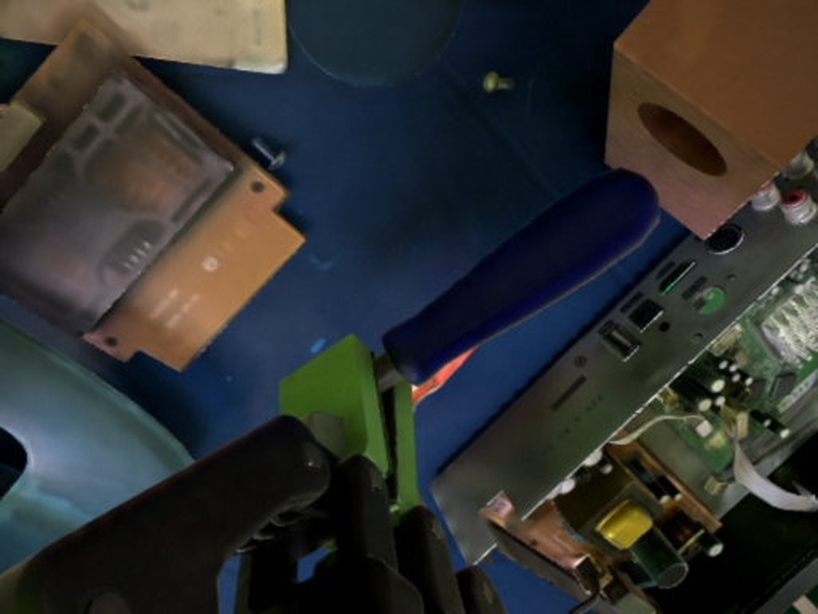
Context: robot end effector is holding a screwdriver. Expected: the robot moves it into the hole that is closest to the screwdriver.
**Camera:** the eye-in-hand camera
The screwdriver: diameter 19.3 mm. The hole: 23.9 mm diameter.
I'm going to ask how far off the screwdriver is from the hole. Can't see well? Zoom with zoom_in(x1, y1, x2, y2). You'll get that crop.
zoom_in(398, 40, 818, 460)
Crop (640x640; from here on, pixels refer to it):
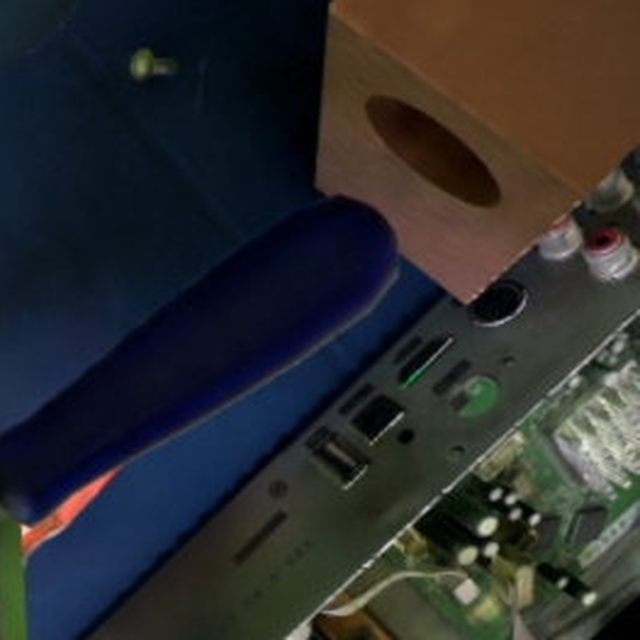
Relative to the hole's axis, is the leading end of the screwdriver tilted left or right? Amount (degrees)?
right, 13°
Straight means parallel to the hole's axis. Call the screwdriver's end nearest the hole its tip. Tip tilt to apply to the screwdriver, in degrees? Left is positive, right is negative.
+13°
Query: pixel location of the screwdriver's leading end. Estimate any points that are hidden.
[382, 224]
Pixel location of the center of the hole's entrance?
[430, 152]
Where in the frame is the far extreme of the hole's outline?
[414, 171]
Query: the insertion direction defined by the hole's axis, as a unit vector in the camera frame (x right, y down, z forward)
[0.65, -0.74, -0.14]
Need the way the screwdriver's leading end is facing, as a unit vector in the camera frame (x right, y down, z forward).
[0.81, -0.57, -0.15]
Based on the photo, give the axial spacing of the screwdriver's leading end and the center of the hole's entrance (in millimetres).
12.0 mm
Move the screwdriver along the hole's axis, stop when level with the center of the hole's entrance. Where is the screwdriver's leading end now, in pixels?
[440, 161]
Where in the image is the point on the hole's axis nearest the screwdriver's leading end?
[372, 216]
